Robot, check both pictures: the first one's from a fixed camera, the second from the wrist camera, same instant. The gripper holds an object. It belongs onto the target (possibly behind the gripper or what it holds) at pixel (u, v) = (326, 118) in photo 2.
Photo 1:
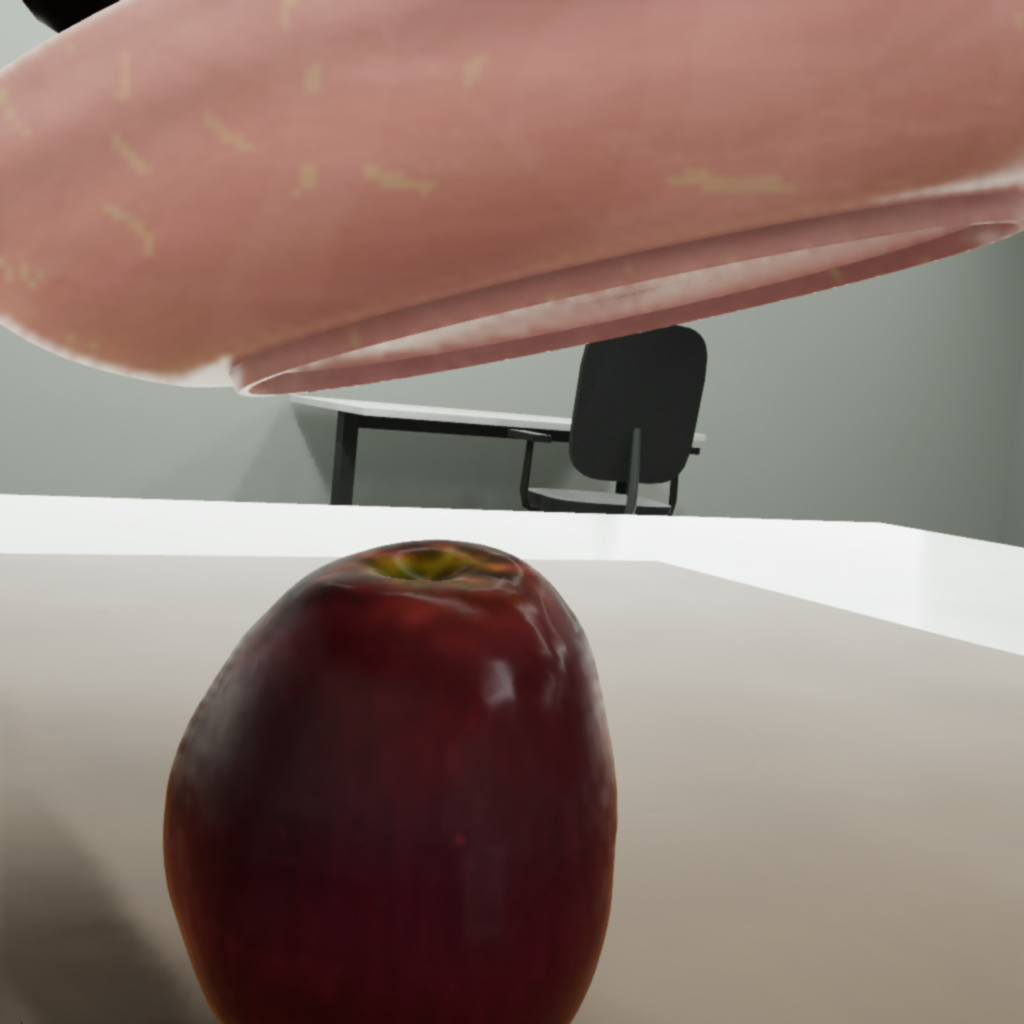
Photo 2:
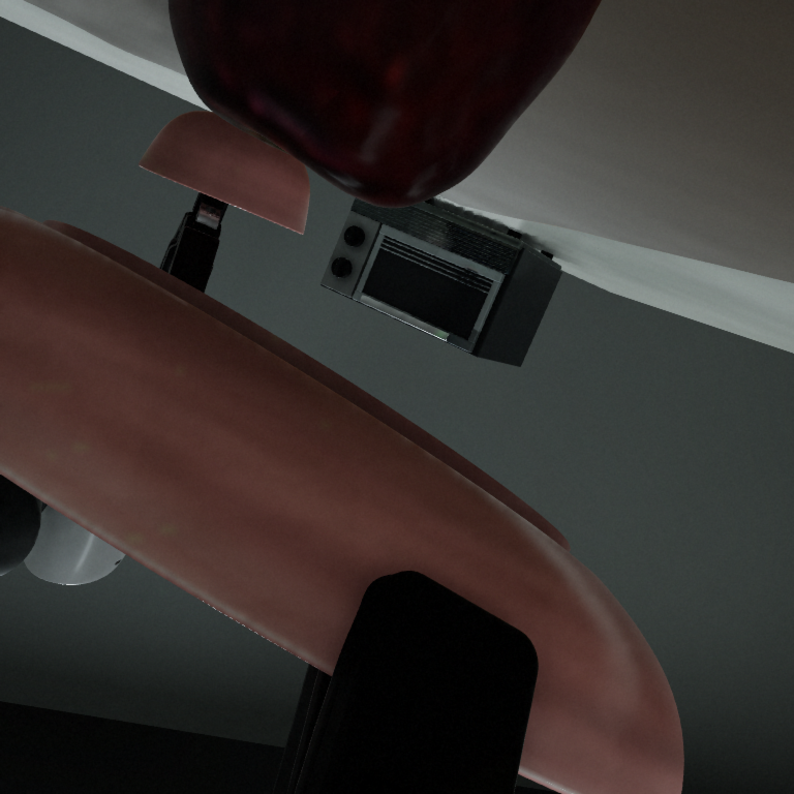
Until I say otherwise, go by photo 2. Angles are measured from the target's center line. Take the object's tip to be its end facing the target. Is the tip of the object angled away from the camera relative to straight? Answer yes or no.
yes
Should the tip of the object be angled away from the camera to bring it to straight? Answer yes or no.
no
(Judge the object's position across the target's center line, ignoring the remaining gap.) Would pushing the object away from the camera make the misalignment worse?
Yes
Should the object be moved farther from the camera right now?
No
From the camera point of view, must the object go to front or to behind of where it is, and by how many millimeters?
To front, 17.9 mm
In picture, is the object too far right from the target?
Yes
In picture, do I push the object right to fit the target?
No
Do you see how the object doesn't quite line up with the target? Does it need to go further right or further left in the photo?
It needs to go further left.
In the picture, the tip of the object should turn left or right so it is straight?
left
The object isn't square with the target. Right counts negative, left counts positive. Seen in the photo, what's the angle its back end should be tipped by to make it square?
-10°
